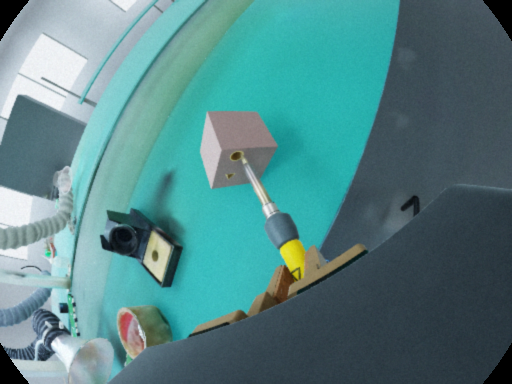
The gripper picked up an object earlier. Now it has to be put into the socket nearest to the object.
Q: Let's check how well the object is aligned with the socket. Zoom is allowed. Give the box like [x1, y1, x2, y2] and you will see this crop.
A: [180, 130, 280, 230]
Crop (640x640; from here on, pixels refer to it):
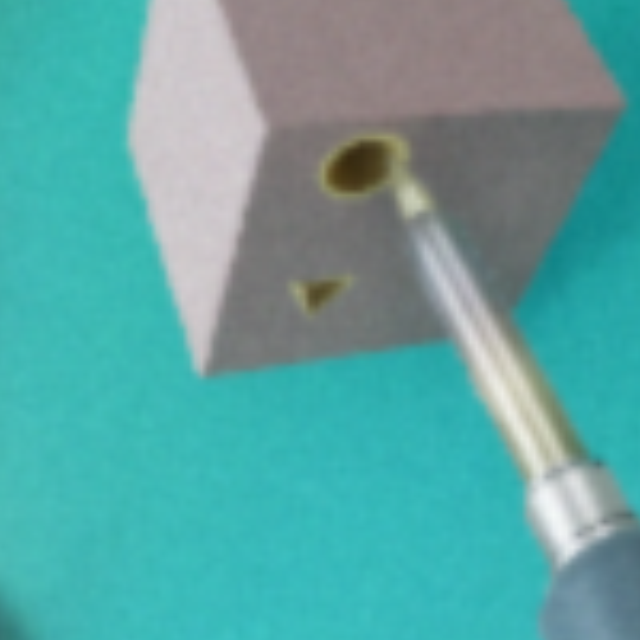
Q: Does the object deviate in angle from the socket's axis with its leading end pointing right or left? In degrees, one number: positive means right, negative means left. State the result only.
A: -3
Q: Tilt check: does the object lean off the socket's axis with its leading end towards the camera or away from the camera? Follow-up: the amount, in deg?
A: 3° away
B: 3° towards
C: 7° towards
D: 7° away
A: D
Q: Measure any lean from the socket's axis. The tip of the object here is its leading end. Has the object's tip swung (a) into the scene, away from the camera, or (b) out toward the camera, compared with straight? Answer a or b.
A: a
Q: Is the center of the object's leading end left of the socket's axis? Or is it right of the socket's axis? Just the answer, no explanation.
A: Right
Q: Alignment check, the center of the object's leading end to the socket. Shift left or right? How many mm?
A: Left, 3.7 mm
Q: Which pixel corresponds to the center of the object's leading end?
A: (388, 154)
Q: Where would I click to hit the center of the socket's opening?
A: (363, 166)
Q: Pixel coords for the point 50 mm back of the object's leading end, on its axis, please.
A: (542, 440)
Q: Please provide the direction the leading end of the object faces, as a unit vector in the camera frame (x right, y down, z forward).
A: [-0.39, -0.75, 0.54]
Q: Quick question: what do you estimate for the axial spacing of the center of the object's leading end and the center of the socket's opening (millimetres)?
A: 1.1 mm
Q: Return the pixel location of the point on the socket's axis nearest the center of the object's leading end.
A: (366, 172)
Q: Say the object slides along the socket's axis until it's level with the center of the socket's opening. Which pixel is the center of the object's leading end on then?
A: (385, 148)
